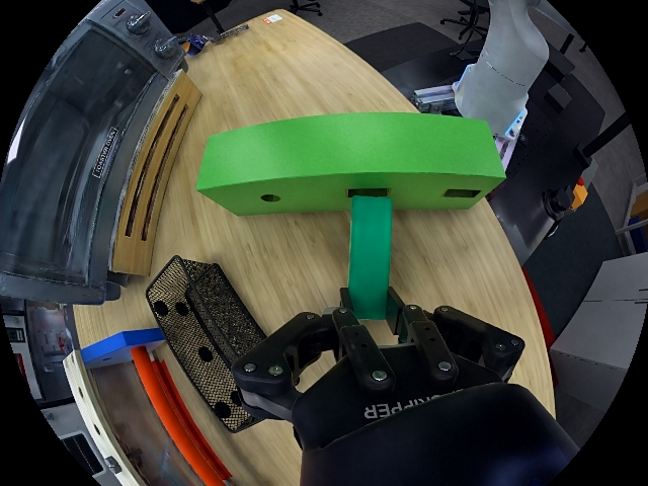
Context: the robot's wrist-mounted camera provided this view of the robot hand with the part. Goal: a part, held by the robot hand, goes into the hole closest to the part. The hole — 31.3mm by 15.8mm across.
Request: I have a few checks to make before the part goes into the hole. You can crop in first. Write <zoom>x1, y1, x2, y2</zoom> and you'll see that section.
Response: <zoom>270, 150, 460, 340</zoom>
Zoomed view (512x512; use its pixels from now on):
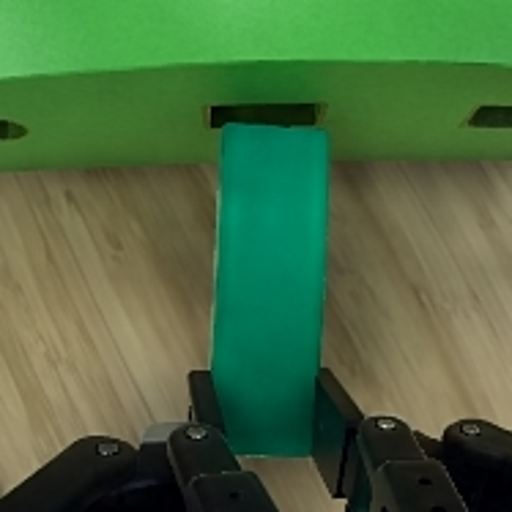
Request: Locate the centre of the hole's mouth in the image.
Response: (264, 116)
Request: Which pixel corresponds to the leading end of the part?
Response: (273, 130)
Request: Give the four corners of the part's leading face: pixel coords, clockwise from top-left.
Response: (223, 121), (330, 128), (318, 139), (219, 133)
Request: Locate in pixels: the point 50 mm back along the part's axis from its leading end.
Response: (266, 308)
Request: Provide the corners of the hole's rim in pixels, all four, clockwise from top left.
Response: (207, 106), (322, 103), (315, 125), (210, 128)
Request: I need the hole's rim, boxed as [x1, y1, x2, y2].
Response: [207, 103, 322, 128]
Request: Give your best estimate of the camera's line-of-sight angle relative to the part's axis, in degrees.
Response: 76°
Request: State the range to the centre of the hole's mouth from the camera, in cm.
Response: 17.6 cm
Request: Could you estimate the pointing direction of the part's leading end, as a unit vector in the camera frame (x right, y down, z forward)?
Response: [0.05, -1.00, 0.04]
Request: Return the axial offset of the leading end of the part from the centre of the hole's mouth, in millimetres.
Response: 4.4 mm
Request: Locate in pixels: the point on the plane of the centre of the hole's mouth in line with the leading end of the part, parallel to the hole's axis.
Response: (272, 116)
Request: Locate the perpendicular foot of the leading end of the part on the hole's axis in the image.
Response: (265, 130)
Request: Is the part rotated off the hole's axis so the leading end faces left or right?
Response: Right
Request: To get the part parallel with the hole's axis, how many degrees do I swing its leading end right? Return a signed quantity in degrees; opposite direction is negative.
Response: -4
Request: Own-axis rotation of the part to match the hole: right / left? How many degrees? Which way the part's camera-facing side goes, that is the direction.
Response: Left, 7°
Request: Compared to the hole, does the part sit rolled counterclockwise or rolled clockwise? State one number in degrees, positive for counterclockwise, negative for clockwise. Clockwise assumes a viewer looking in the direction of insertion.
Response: -7
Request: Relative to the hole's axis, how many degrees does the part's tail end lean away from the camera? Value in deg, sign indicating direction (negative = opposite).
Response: 8
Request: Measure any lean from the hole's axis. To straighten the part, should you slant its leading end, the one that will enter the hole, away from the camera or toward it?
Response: away
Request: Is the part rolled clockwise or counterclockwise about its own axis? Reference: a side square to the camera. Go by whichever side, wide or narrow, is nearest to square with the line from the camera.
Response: Clockwise
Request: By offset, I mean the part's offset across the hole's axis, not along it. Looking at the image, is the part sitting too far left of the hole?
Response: No
